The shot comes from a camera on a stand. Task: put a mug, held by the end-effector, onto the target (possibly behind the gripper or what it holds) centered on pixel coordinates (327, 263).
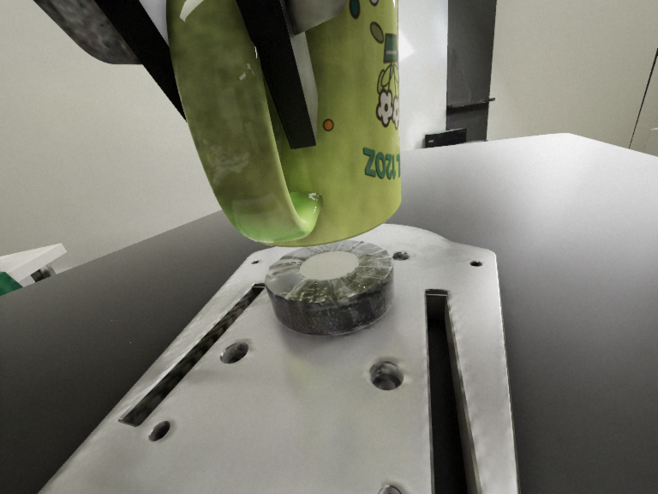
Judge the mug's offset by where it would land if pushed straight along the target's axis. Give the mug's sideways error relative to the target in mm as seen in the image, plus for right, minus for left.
+1 mm

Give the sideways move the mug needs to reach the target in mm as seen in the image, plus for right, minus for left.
-1 mm

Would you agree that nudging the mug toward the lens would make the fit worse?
No

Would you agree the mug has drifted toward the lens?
No

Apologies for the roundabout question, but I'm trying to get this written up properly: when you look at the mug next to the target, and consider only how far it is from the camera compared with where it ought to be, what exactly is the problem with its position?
It's too far from the camera

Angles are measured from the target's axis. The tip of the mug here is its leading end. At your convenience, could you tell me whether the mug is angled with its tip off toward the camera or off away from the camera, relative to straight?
Away
